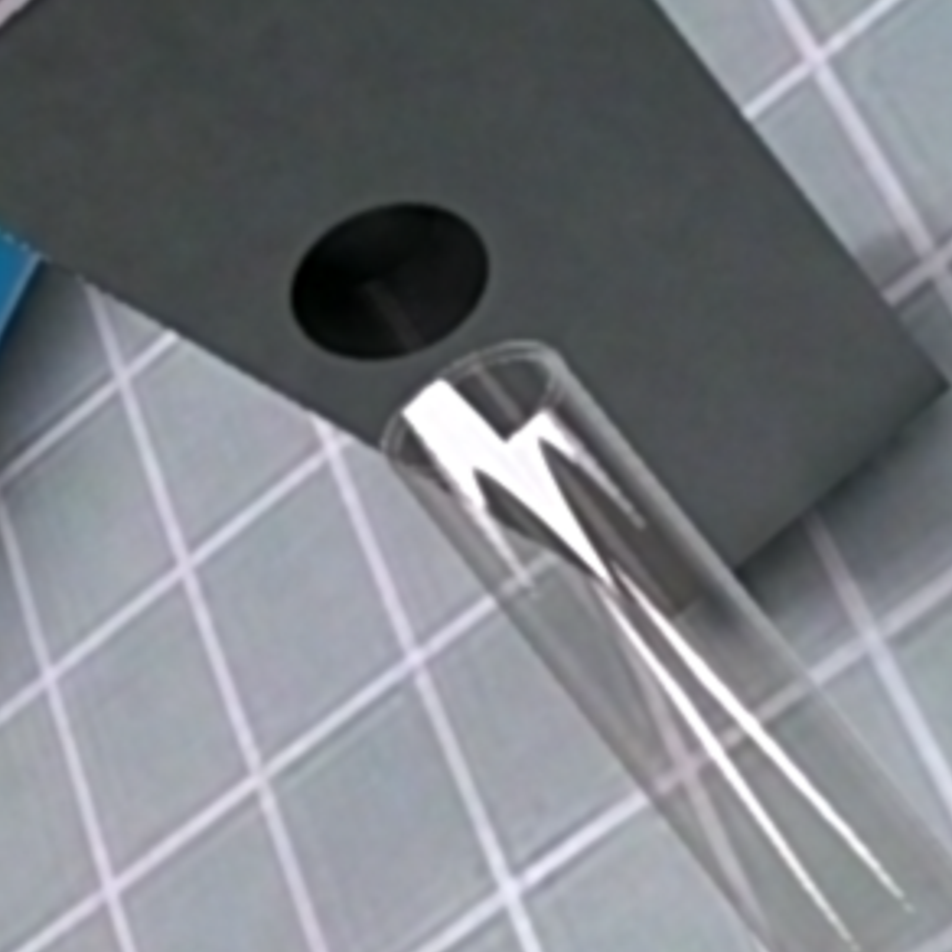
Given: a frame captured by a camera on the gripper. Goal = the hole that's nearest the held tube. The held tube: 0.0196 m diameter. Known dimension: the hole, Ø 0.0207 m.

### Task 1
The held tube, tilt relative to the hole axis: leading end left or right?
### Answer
left
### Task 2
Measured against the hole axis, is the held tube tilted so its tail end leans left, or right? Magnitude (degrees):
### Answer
right, 4°
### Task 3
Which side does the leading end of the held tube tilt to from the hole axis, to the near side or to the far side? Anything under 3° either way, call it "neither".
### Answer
near side
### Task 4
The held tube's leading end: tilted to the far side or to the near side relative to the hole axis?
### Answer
near side
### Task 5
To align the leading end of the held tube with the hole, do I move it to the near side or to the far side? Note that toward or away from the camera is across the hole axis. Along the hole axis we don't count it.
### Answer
far side
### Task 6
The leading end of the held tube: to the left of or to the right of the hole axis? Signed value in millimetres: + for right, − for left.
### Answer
-0.4
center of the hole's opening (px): (393,284)
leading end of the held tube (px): (472,408)
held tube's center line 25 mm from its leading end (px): (625,602)
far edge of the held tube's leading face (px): (497,446)
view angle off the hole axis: 44°
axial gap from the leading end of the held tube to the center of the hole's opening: 22.5 mm
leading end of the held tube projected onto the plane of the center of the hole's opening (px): (375,264)
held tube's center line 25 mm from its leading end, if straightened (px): (594,587)
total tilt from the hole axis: 15°
